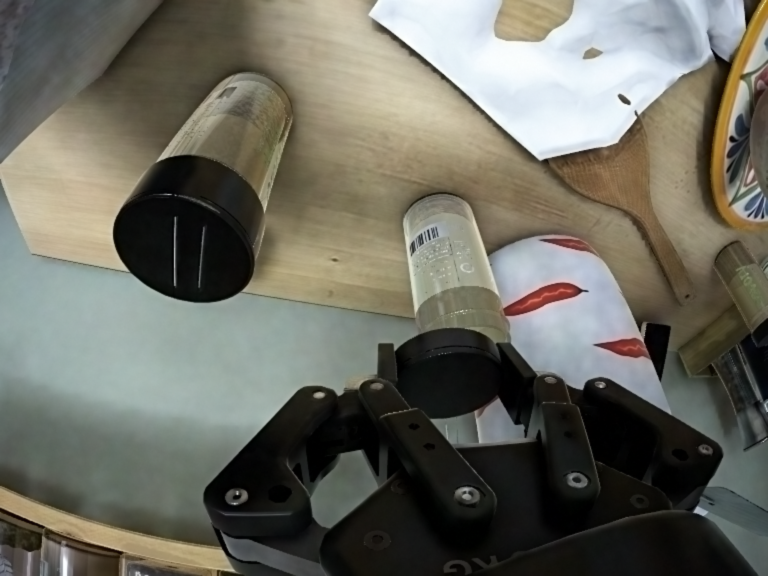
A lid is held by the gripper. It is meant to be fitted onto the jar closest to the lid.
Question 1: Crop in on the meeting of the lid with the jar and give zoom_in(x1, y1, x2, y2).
zoom_in(310, 190, 600, 480)
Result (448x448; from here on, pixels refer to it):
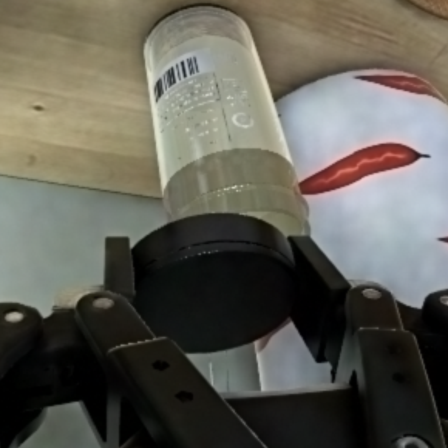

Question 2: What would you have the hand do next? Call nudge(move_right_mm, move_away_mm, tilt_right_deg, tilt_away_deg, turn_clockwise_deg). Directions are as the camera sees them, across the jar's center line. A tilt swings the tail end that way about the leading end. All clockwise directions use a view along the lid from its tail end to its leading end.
nudge(11.6, 11.2, -1, 12, 0)

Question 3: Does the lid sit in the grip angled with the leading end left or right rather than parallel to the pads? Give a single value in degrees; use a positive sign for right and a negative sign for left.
0

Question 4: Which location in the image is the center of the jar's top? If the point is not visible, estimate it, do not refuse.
(241, 247)

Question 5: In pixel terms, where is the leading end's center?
(207, 272)

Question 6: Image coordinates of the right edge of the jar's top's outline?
(311, 233)

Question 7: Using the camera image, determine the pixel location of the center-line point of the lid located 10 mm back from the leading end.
(211, 300)

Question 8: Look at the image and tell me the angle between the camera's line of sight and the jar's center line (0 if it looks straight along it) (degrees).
62°

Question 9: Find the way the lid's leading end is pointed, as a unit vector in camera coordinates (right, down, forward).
[-0.02, -0.63, 0.77]

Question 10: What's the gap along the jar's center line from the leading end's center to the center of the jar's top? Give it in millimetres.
12.0 mm

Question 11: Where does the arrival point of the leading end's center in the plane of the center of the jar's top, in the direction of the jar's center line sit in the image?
(201, 237)

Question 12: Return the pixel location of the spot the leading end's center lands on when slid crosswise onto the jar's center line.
(248, 281)
